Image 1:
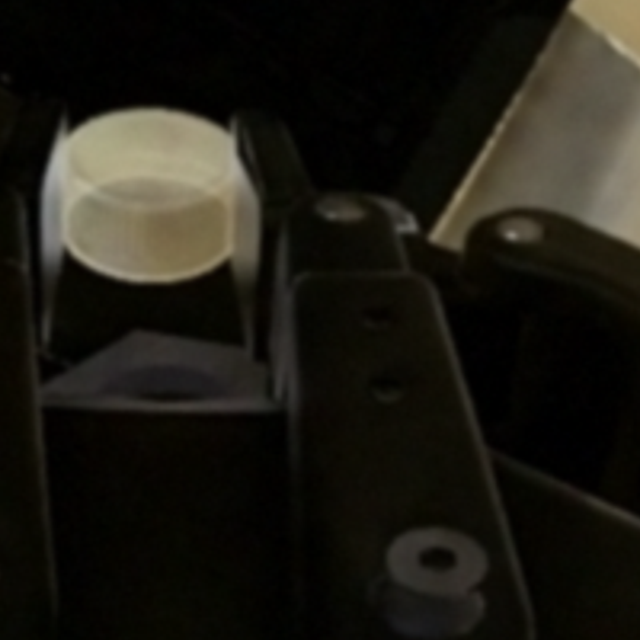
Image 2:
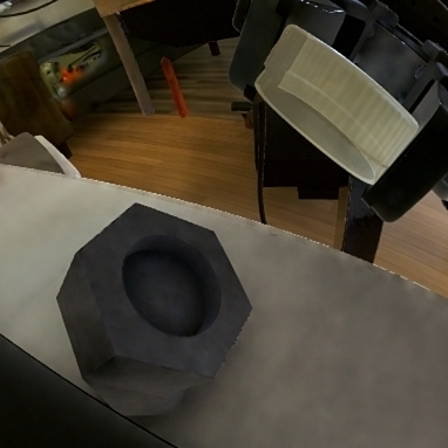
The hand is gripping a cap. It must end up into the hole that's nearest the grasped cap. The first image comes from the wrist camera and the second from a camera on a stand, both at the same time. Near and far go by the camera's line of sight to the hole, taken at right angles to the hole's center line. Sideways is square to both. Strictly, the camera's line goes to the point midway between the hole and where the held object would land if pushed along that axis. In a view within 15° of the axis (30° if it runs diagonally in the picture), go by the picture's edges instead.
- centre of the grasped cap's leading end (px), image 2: (320, 127)
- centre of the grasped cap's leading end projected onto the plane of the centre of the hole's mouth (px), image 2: (188, 267)
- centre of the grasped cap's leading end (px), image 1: (150, 224)
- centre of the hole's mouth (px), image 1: (162, 417)
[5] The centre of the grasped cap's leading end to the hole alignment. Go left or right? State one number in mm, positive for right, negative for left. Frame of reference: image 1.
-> -0.6
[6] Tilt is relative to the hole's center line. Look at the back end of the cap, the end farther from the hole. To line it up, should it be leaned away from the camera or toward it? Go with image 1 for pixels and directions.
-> Away
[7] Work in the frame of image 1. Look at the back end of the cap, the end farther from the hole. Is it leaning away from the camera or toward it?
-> Toward it
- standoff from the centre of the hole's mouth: 49.6 mm
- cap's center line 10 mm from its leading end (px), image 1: (151, 169)
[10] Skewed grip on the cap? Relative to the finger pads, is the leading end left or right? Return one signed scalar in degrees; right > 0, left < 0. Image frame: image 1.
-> 1
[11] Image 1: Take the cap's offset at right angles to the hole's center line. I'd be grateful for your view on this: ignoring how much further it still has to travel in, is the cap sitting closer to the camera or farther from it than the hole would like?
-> closer
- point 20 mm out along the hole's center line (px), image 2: (219, 238)
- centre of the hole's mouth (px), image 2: (175, 282)
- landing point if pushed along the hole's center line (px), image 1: (168, 444)
